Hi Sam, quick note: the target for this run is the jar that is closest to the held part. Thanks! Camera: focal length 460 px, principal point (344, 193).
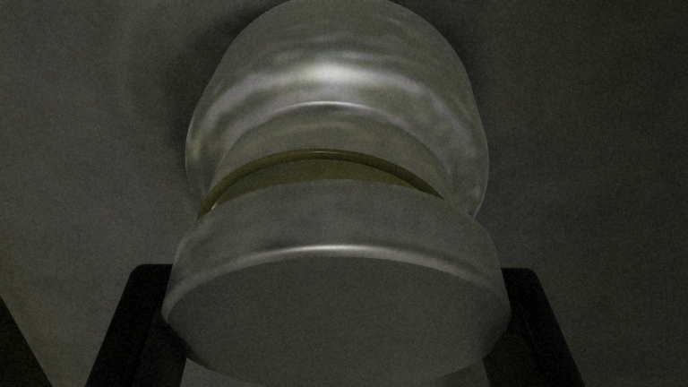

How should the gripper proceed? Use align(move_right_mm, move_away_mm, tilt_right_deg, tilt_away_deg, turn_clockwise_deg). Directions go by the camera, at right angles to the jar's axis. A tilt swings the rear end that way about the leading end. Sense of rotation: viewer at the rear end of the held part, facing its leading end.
align(-2.4, 3.1, -4, -10, 0)
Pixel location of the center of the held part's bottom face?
(337, 280)
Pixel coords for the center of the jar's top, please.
(327, 260)
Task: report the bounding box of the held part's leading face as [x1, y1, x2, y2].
[175, 178, 496, 340]
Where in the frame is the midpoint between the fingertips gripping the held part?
(336, 270)
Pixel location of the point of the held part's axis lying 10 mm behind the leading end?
(337, 326)
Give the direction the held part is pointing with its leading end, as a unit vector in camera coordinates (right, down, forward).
[-0.01, -0.77, 0.63]
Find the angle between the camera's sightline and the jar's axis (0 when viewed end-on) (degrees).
49°
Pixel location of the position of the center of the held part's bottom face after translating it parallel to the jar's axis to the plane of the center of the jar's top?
(339, 251)
